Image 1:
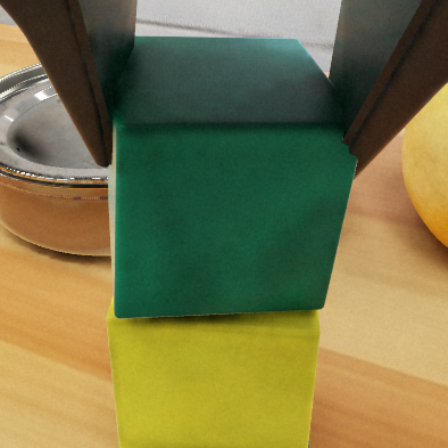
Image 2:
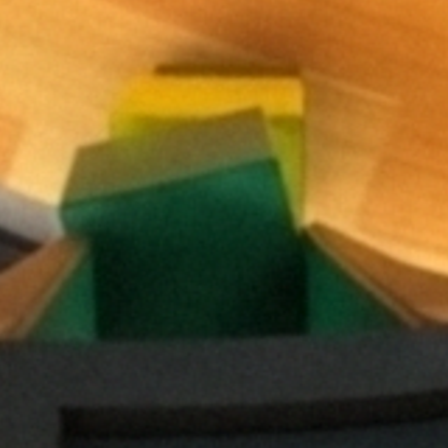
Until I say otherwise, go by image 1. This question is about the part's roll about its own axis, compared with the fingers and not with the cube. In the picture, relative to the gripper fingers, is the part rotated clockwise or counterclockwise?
It's rotated counterclockwise.

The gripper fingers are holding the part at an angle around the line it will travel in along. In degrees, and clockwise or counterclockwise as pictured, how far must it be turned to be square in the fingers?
13 degrees, clockwise

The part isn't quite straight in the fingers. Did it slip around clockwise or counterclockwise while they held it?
It slipped around counterclockwise, 13 degrees.

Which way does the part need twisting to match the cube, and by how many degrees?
Clockwise, 14°

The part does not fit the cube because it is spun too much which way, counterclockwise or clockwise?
counterclockwise

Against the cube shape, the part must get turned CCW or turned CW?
CW

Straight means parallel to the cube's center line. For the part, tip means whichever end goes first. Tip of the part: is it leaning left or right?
Left.

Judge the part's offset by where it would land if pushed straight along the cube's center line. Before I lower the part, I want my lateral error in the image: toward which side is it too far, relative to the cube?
The left.
